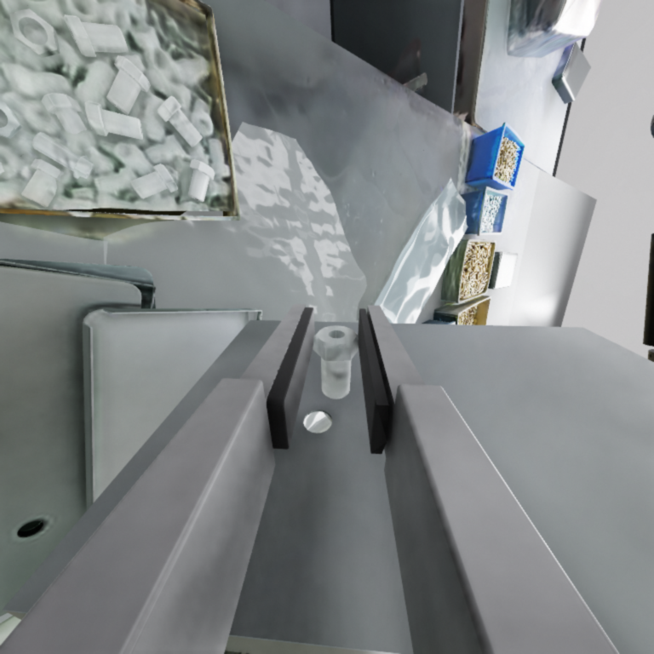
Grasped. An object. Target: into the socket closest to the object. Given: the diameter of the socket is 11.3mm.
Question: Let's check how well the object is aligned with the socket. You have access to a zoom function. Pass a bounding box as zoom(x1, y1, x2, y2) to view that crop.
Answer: zoom(250, 290, 420, 460)
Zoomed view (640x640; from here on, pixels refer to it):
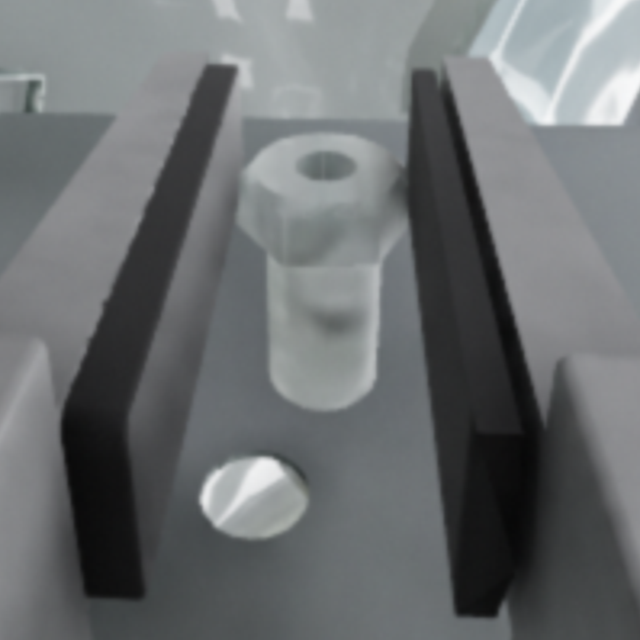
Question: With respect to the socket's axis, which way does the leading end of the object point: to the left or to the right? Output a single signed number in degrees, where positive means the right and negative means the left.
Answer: 0
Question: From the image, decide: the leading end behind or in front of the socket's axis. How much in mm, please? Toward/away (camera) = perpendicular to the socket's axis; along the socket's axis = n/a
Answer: 4.9 mm behind
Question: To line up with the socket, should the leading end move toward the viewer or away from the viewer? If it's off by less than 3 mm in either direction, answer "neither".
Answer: toward
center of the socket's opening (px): (255, 493)
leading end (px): (322, 376)
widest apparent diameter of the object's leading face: 105 px
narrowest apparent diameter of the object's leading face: 73 px
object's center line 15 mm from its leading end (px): (324, 256)
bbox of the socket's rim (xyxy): [201, 451, 308, 539]
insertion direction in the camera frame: [0.01, 0.89, 0.45]
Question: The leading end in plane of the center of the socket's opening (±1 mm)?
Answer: no
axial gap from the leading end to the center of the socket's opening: 11.4 mm
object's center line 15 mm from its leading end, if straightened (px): (323, 256)
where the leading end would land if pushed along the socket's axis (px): (321, 456)
